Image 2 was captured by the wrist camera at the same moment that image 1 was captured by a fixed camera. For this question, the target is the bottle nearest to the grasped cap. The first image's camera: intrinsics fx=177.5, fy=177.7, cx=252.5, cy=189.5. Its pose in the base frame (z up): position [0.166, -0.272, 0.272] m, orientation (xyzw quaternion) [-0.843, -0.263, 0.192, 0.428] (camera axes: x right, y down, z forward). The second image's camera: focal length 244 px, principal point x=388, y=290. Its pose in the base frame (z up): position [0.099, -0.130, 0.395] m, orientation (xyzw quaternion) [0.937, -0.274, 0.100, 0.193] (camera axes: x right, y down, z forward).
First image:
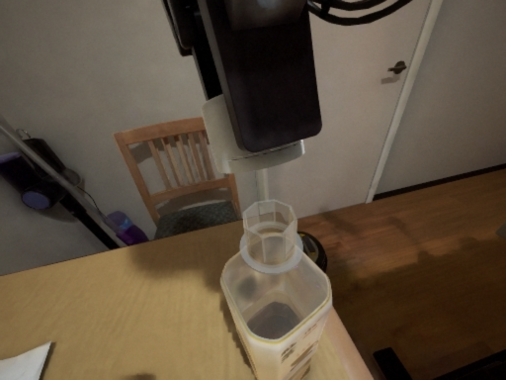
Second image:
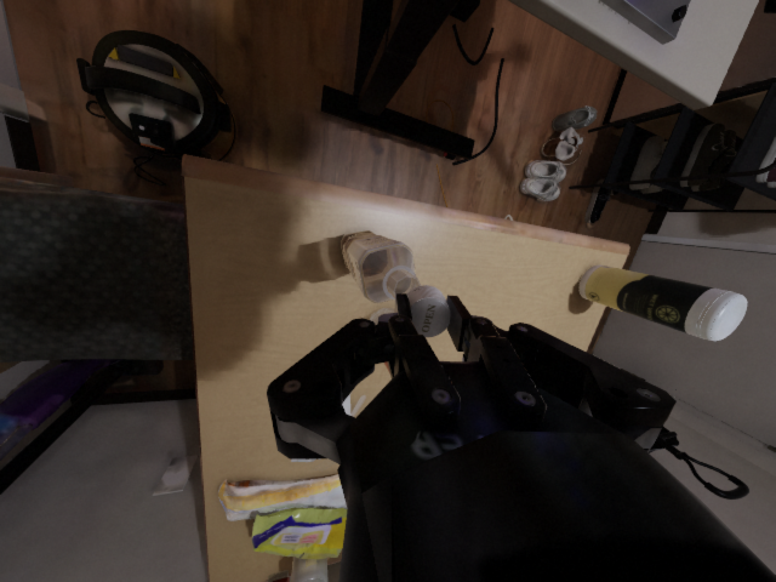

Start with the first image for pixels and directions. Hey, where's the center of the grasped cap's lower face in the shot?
x=260, y=160

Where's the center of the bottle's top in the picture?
x=268, y=216

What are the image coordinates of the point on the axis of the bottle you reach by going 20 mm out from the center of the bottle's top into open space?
x=266, y=179

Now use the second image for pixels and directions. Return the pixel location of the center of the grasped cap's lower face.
x=424, y=305

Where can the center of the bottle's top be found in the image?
x=407, y=289

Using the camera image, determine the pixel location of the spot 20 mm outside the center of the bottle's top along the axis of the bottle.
x=417, y=297

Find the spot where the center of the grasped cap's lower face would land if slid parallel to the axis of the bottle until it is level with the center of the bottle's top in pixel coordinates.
x=409, y=292

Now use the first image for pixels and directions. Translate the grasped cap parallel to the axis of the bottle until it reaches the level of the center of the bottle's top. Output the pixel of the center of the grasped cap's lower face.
x=265, y=219

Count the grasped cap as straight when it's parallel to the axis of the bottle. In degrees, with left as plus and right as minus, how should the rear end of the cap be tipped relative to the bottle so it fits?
-8°

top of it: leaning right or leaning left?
left

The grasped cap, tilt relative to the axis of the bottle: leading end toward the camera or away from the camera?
Toward

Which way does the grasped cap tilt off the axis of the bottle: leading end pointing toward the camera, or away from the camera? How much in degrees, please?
15 degrees toward

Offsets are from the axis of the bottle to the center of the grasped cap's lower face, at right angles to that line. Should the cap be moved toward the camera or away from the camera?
away from the camera

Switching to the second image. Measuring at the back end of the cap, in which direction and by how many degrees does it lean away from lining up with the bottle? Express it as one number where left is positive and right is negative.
+17°

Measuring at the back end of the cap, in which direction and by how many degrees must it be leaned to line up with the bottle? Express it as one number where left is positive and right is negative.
-17°

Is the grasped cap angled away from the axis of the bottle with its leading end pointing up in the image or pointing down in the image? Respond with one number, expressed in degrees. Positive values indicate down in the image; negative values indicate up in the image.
-2

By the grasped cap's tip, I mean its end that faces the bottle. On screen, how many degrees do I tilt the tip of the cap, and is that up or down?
2°, down
